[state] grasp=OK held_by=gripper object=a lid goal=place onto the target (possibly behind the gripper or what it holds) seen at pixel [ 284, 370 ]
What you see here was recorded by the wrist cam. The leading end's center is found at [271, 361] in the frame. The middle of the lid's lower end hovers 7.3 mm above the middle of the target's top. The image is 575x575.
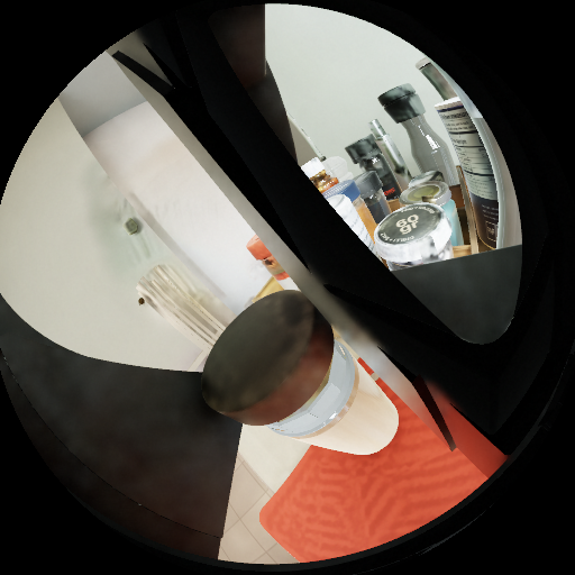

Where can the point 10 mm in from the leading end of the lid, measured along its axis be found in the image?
[253, 346]
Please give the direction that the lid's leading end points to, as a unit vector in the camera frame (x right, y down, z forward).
[0.59, 0.68, 0.43]
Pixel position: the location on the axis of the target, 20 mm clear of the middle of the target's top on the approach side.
[248, 342]
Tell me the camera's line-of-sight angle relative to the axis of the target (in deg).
49 deg
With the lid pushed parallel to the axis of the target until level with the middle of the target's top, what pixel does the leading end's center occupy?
[283, 370]
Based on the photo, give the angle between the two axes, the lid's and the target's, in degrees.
1 deg
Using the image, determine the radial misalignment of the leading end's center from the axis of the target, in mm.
0.4 mm
